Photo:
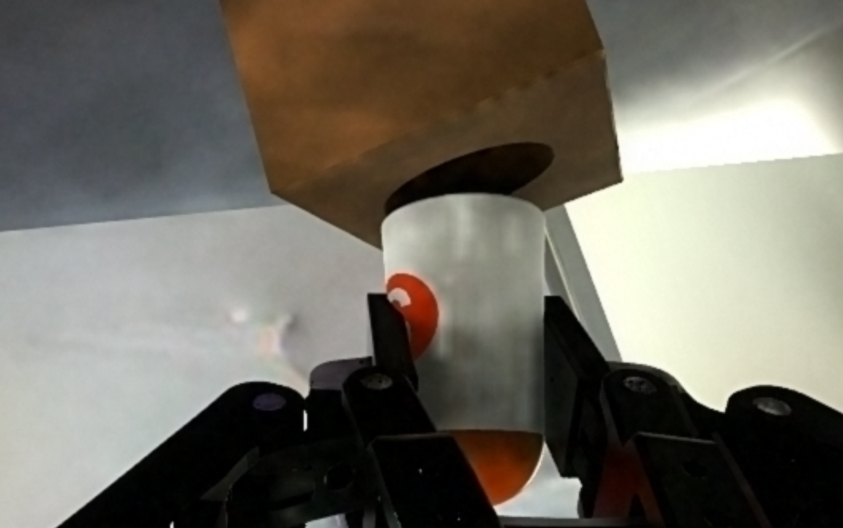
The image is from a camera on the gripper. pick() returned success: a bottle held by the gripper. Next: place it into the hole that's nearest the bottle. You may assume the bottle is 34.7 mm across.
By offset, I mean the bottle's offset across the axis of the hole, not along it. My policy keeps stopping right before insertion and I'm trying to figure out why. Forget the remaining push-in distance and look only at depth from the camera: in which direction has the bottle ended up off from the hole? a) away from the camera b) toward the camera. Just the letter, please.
a
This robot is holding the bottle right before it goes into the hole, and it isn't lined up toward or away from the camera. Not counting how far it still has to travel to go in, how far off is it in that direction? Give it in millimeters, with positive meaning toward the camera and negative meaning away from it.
-8.7 mm
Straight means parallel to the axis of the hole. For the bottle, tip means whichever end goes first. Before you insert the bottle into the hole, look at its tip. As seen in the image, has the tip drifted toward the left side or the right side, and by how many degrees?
The right side, 14 degrees
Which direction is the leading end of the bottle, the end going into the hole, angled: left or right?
right
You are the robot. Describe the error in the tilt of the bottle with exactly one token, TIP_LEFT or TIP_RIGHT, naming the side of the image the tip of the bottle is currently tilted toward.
TIP_RIGHT
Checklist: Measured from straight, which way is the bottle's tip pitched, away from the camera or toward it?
The tip is pitched 6° away from the camera.
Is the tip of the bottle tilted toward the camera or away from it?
away
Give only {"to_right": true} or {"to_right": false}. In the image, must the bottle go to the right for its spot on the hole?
{"to_right": true}
